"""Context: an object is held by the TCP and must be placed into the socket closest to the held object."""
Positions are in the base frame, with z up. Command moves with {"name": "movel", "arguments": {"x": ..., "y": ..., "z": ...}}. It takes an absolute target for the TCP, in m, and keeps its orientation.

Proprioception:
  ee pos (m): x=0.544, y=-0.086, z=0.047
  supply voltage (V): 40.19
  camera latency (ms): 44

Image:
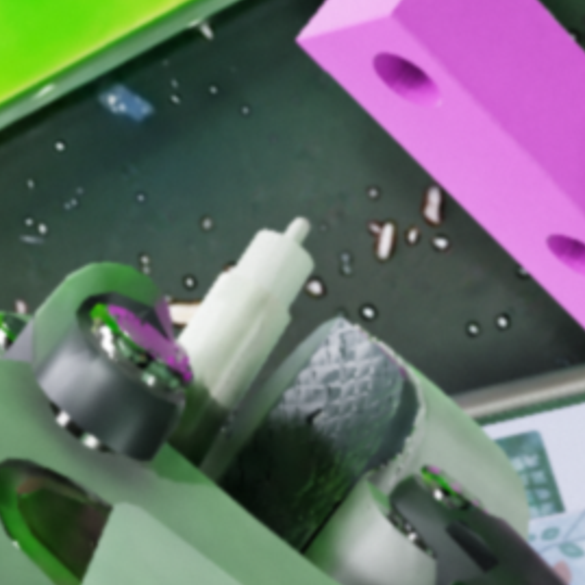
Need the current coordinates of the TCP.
x=0.544, y=-0.086, z=0.047
